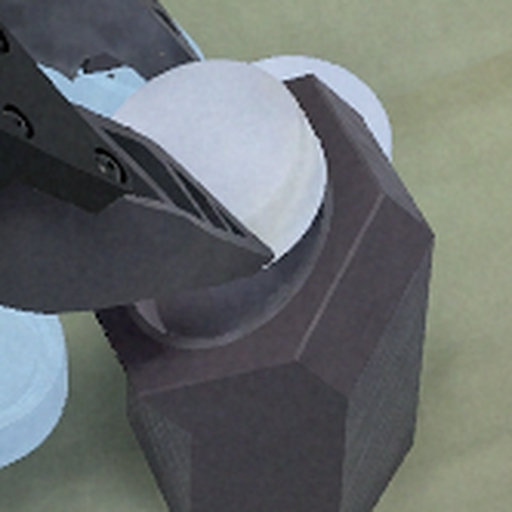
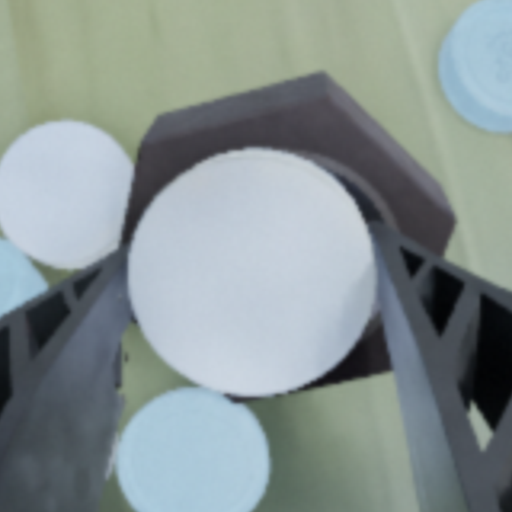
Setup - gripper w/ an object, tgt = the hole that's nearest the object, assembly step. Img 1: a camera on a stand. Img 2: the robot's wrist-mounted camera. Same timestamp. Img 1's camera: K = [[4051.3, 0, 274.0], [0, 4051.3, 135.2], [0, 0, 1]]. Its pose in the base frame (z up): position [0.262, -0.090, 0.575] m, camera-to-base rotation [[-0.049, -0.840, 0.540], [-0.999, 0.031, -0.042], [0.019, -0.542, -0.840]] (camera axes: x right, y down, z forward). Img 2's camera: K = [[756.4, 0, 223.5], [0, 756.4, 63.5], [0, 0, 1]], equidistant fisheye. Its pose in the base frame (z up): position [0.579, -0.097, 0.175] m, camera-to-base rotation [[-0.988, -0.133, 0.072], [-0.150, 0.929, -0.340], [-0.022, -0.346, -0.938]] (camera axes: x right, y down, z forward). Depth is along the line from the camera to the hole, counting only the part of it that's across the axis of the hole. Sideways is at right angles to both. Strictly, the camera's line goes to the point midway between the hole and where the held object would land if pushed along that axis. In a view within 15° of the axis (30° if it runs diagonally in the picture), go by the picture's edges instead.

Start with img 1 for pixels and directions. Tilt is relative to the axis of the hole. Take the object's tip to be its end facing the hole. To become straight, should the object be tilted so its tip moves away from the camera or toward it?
It should be tilted so its tip moves toward the camera.

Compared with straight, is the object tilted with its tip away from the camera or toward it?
It's tilted with its tip away from the camera.

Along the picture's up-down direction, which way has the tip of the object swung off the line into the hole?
Downward

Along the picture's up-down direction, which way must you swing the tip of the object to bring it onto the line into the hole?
Upward

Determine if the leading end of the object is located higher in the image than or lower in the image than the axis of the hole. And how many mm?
higher, 4.4 mm
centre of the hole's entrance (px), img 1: (223, 231)
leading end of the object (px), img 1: (221, 192)
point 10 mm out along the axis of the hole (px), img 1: (186, 203)
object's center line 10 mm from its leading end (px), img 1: (200, 156)
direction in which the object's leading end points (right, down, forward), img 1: [0.30, 0.55, 0.78]
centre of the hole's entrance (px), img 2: (276, 267)
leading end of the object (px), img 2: (256, 262)
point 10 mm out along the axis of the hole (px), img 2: (274, 301)
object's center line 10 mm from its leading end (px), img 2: (250, 278)
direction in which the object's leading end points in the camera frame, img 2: [0.12, 0.04, 0.99]
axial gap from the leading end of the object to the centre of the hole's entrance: 5.0 mm
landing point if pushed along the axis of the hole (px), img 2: (258, 246)
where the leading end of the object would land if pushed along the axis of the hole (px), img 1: (240, 207)
